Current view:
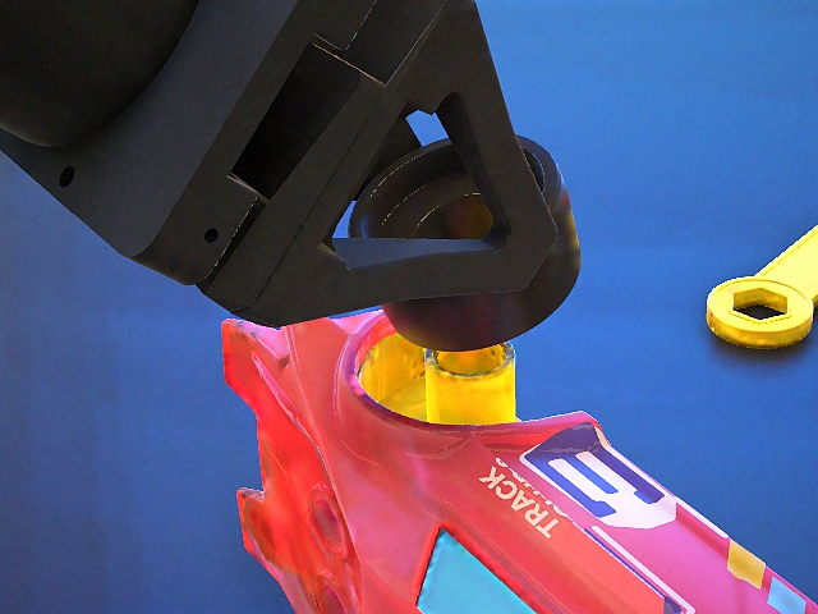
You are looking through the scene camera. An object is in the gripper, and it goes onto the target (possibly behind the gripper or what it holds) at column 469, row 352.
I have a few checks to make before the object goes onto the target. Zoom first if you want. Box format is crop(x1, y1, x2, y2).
crop(370, 170, 640, 440)
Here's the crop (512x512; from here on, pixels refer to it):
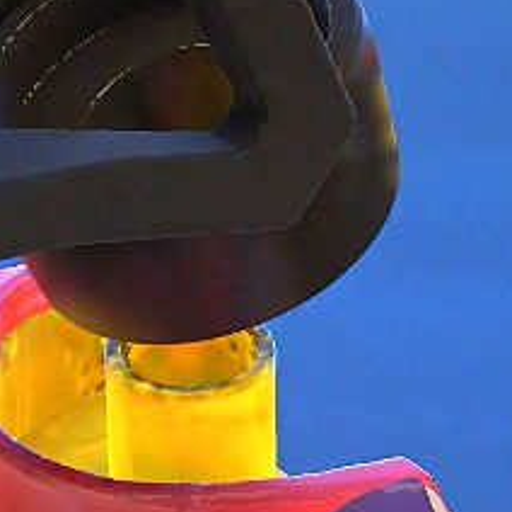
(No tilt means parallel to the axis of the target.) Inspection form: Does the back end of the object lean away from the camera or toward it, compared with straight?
The back end leans 9° toward the camera.
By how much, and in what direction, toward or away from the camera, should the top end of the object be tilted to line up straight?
9° away from the camera
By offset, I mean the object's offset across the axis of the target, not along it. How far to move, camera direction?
1.5 mm toward the camera.
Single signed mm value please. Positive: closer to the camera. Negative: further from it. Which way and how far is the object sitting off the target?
-1.5
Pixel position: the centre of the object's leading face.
(214, 209)
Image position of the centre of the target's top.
(189, 346)
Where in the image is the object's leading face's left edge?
(31, 253)
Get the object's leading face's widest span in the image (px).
385 px
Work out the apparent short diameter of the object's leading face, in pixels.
242 px
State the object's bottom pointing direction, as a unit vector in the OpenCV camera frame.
[0.31, 0.72, 0.62]
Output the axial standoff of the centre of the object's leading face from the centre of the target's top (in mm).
17.7 mm
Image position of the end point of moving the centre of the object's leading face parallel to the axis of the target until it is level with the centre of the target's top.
(216, 338)
